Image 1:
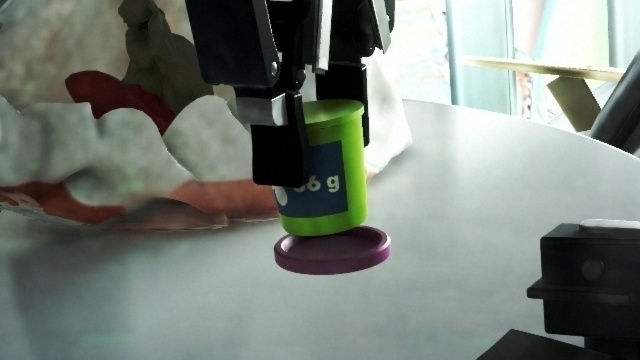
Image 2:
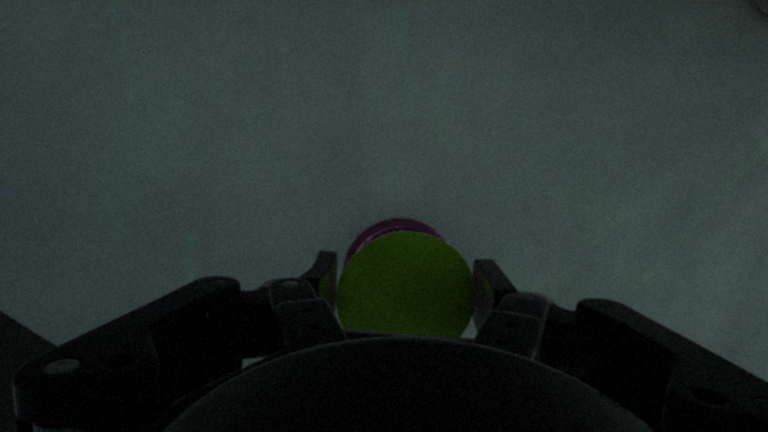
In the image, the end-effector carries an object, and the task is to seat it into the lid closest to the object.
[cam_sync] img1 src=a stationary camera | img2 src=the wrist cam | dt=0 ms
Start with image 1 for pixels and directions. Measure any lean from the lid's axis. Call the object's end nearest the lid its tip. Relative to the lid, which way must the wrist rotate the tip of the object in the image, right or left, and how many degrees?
Left, 4 degrees
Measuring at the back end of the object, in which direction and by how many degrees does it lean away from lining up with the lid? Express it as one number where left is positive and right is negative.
+4°
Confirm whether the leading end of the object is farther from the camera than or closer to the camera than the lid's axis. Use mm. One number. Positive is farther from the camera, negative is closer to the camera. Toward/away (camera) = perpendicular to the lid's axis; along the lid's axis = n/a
1.9
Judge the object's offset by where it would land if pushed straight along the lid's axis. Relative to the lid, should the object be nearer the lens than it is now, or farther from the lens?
Nearer
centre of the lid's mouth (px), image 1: [332, 241]
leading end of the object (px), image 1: [325, 222]
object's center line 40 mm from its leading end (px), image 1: [311, 128]
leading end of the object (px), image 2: [400, 270]
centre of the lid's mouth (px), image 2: [398, 271]
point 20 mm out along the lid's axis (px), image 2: [399, 285]
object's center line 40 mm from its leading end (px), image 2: [400, 296]
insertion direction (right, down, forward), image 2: [0.02, -0.17, 0.99]
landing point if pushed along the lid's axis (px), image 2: [400, 266]
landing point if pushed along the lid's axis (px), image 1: [326, 240]
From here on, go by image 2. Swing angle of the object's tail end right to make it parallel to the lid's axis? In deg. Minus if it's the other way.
1
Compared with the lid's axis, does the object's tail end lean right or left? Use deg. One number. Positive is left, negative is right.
1
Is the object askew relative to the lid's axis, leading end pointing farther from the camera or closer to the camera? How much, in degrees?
farther, 4°
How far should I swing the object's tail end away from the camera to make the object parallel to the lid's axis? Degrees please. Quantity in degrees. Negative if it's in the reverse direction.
4
